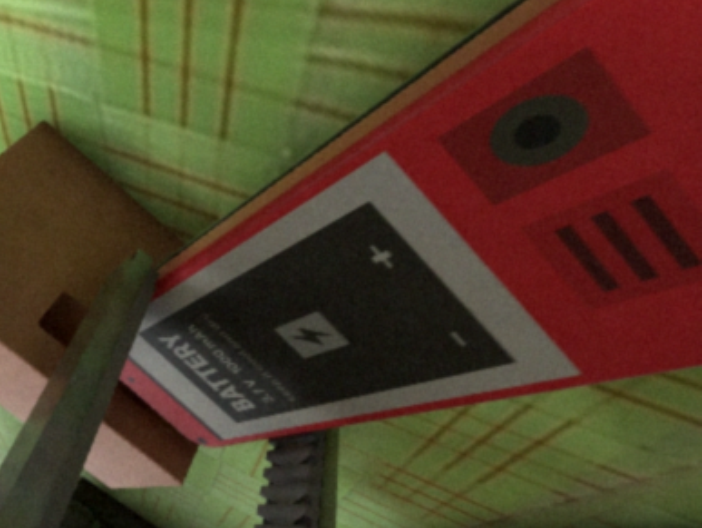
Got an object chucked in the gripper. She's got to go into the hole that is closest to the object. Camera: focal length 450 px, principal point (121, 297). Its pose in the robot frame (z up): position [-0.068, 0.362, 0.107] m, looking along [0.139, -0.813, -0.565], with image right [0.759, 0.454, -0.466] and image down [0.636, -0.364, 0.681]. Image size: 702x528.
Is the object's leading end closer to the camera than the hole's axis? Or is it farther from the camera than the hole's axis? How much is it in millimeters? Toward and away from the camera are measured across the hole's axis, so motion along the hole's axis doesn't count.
5 mm farther
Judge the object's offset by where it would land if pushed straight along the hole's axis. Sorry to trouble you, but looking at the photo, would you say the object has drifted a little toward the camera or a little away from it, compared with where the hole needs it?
away
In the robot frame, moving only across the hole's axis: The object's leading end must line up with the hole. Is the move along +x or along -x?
-x
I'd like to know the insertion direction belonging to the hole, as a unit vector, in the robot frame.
[0.00, -1.00, 0.00]
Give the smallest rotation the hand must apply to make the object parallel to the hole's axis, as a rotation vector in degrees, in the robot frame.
[3, 0, 3]
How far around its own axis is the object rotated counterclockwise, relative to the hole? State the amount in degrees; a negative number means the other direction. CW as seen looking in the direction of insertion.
-1
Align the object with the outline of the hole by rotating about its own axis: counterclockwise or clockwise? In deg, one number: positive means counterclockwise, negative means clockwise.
1
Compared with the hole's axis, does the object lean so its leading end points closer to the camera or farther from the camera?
Closer
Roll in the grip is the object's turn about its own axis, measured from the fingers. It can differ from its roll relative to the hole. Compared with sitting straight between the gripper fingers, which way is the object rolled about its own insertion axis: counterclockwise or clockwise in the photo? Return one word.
clockwise
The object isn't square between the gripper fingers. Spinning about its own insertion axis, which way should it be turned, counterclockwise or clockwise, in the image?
counterclockwise
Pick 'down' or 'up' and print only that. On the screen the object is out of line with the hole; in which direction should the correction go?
up
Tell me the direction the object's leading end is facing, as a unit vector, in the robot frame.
[-0.04, -1.00, 0.05]
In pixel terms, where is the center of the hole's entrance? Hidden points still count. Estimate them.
(118, 361)
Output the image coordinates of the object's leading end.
(148, 380)
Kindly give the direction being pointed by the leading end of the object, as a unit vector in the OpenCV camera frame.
[-0.51, 0.37, 0.78]
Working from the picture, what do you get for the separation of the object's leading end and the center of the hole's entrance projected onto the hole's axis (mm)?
2
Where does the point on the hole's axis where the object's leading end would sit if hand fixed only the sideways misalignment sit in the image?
(121, 359)
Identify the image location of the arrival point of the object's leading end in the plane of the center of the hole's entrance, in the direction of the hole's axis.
(144, 382)
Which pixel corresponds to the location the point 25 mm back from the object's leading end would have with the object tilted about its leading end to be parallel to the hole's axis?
(204, 356)
